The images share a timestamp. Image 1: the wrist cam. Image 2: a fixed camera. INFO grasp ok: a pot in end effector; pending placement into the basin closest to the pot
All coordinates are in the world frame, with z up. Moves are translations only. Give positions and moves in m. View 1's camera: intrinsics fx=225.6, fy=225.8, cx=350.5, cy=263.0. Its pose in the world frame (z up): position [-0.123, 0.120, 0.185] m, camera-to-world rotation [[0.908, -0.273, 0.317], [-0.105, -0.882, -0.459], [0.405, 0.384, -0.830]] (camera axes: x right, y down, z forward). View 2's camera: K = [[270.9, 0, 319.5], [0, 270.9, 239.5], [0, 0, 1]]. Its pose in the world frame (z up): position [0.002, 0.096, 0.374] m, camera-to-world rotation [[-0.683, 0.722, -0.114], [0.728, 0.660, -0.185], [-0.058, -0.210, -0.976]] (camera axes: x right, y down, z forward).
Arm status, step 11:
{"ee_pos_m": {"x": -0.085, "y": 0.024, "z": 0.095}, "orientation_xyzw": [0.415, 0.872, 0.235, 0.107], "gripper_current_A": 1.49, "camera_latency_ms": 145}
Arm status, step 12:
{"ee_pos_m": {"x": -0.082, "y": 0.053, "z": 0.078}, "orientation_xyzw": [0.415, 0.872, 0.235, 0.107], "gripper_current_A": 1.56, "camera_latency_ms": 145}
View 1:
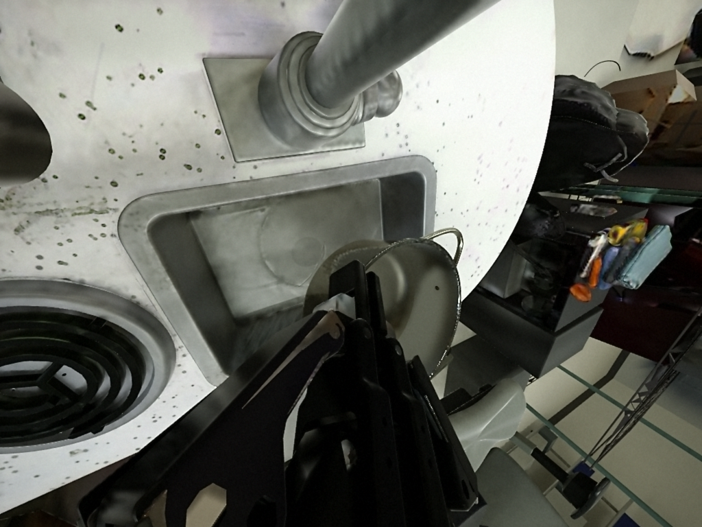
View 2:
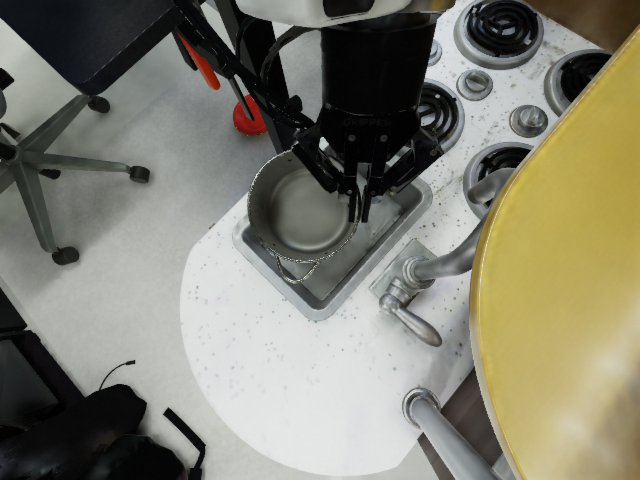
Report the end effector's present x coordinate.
-0.082 m

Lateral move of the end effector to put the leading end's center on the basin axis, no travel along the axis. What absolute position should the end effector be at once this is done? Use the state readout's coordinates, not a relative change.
{"x": -0.101, "y": 0.075, "z": 0.078}
